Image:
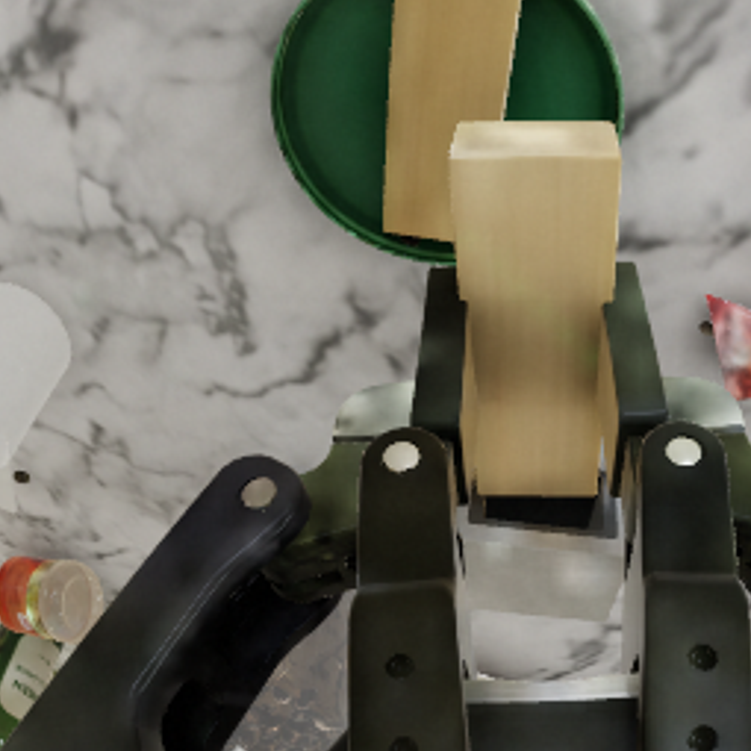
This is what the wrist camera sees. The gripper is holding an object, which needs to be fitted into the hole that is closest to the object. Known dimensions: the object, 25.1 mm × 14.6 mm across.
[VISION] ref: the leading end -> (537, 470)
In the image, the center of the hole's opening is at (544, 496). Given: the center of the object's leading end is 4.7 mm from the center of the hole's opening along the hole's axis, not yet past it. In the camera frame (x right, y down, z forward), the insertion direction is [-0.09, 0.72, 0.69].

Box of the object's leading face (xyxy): [477, 445, 596, 497]
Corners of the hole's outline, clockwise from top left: (488, 463), (602, 476), (603, 531), (482, 518)
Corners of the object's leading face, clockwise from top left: (481, 445), (593, 446), (596, 497), (477, 496)
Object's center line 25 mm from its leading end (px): (537, 385)
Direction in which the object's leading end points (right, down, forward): [0.03, 0.73, 0.69]
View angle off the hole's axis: 39°
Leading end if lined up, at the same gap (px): (547, 483)
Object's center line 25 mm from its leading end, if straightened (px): (552, 386)
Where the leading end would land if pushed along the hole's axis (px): (534, 484)
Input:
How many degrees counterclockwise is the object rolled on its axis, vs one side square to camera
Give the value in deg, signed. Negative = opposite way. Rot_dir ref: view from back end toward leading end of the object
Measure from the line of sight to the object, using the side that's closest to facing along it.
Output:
-1
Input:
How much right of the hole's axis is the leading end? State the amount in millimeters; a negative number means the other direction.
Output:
-3
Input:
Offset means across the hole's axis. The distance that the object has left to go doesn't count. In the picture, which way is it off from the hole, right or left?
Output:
left
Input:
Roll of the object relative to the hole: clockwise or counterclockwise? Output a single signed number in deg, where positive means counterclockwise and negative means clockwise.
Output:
2
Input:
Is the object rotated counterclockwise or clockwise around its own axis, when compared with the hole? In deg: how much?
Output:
2° counterclockwise
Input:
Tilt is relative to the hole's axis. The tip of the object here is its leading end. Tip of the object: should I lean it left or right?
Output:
Left.
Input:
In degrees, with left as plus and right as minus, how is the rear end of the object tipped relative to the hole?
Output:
+7°
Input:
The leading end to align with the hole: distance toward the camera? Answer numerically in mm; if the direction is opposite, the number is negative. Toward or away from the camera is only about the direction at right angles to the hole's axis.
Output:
3
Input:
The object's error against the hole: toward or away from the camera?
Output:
Away
